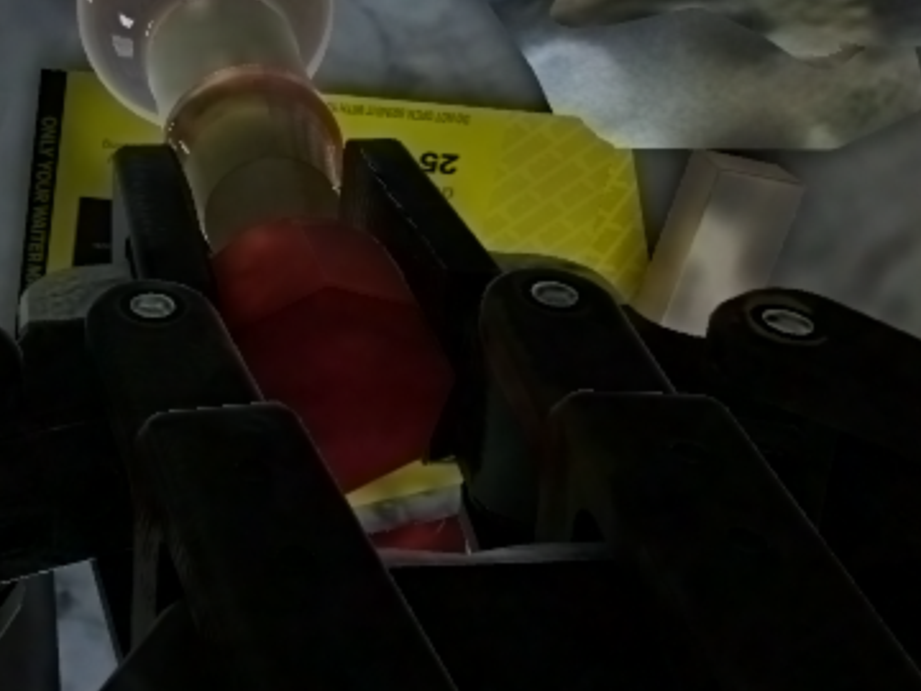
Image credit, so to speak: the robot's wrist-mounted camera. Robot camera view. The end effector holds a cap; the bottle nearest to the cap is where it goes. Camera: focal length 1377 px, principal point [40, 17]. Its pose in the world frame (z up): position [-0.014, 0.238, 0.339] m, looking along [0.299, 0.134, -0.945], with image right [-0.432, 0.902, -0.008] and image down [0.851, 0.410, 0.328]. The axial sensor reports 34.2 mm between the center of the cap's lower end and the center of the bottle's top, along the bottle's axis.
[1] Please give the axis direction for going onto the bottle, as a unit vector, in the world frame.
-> [0.00, 0.00, -1.00]

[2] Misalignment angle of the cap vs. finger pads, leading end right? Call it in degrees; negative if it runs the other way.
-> 0

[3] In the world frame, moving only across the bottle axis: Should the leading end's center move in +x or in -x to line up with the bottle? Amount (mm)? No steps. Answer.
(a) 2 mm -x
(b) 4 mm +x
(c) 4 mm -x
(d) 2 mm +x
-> b

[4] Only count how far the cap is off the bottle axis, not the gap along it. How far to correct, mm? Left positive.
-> -1 mm

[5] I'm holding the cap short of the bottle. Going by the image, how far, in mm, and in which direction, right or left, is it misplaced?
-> 1 mm, left

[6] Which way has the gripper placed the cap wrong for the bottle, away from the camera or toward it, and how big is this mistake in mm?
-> Toward the camera, 7 mm.

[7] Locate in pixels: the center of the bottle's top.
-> [272, 219]

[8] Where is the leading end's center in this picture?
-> [298, 315]

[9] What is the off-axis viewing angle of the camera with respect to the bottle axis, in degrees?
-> 29

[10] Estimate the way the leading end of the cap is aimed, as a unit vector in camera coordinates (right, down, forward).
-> [-0.05, -0.32, 0.95]

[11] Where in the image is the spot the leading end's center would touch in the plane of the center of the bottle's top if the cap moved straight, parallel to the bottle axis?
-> [253, 175]
